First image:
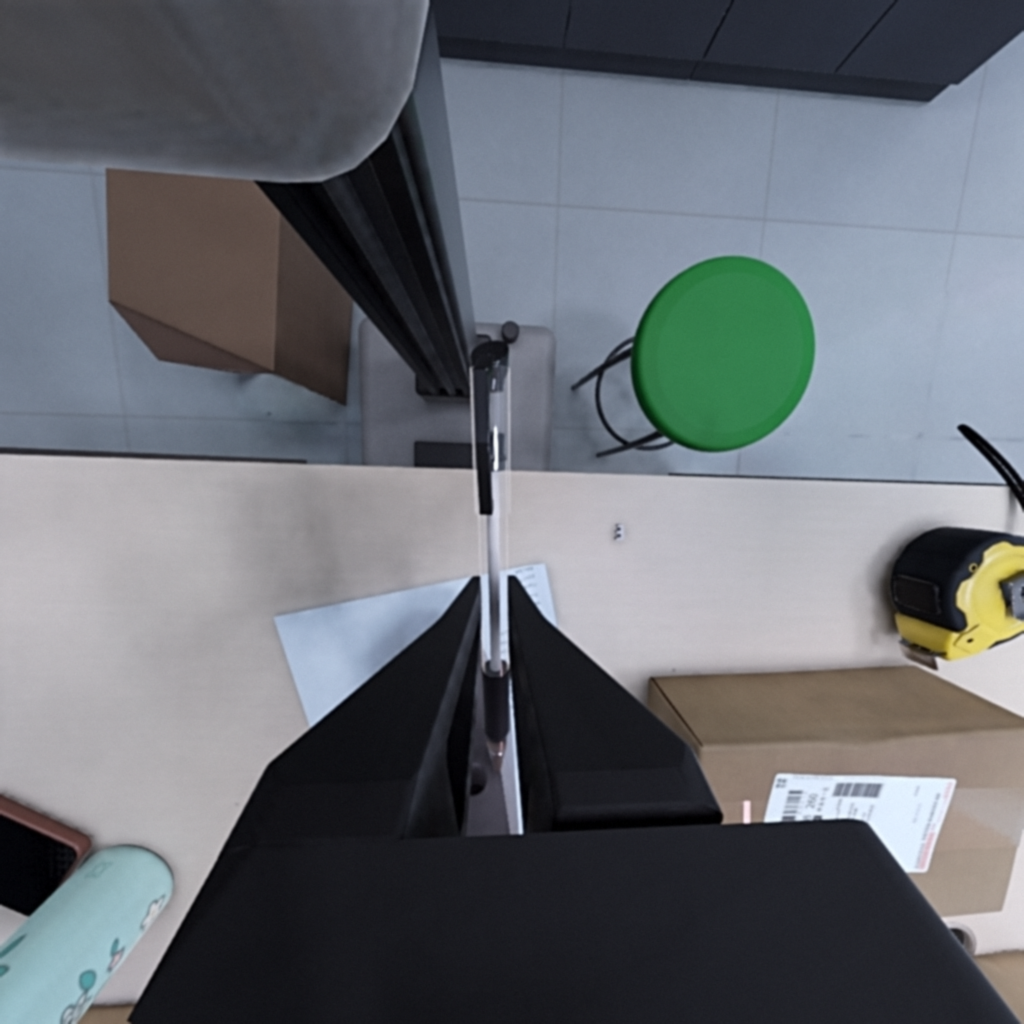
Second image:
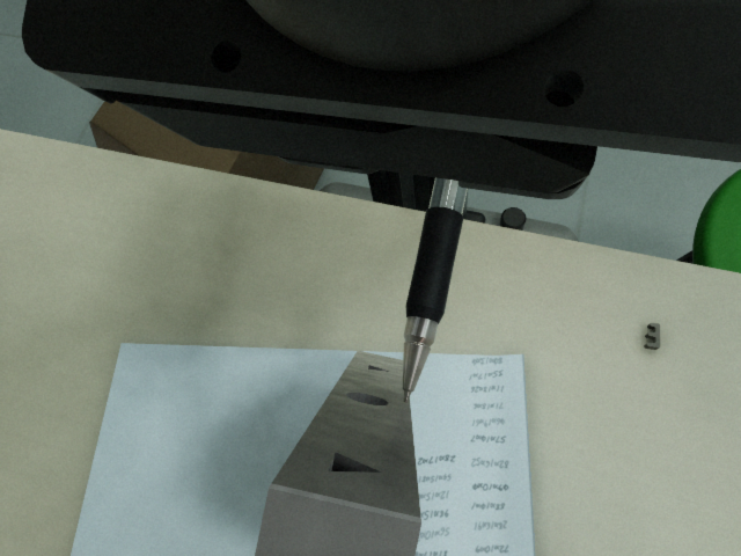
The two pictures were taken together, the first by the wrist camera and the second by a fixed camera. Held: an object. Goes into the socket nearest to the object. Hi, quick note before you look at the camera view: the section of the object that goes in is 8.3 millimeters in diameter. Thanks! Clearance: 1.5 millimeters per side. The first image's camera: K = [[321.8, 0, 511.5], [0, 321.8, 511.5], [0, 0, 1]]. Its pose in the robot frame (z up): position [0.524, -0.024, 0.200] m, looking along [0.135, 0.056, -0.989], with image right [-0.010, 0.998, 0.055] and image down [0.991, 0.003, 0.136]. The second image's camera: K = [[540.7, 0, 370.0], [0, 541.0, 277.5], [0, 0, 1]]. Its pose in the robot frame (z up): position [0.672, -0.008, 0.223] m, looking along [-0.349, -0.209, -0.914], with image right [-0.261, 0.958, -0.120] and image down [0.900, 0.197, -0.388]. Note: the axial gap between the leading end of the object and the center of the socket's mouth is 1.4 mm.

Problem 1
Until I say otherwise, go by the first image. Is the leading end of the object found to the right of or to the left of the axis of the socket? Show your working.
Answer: Leading end at (497, 774), socket at (473, 778)
Gap along the axis ≈ 1.4 mm
Pushed straight in, it lands at (497, 775)
Its miss has a component of 24.0 px right
Scale that way ≈ 2.42 px/mm
Offset = 24.0 / 2.42 = 9.9 mm
Answer: Right
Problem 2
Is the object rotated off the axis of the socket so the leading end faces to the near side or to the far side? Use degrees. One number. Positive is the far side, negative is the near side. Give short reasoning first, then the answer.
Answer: Leading end at (497, 774)
50 mm back along its center line: (495, 674)
If it were straight, that would be at (499, 702)
The difference has a component of 30.2 px to the far side
At about 2.66 px/mm, that's 30.2 / 2.66 = 11.4 mm
Its tail end leans asin(11.4 / 50) = 13° that way, so its leading end points to the near side
Answer: -13
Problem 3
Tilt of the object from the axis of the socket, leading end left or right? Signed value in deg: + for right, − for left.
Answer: +1
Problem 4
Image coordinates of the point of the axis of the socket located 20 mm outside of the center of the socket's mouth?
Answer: (472, 753)
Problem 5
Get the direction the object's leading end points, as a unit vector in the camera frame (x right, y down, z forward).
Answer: [0.00, 0.96, 0.26]
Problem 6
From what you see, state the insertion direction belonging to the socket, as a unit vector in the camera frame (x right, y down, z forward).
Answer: [-0.03, 0.88, 0.47]
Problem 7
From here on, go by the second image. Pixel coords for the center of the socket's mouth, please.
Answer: (367, 398)
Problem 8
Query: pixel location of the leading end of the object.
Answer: (405, 402)
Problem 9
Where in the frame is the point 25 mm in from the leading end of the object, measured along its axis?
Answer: (424, 309)
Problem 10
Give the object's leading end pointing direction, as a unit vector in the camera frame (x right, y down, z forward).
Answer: [-0.22, 0.95, -0.23]
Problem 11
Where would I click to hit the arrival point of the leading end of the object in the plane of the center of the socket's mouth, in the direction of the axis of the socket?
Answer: (404, 407)
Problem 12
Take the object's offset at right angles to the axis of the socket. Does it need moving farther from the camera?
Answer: Yes.
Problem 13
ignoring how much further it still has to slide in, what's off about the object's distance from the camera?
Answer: it's too close
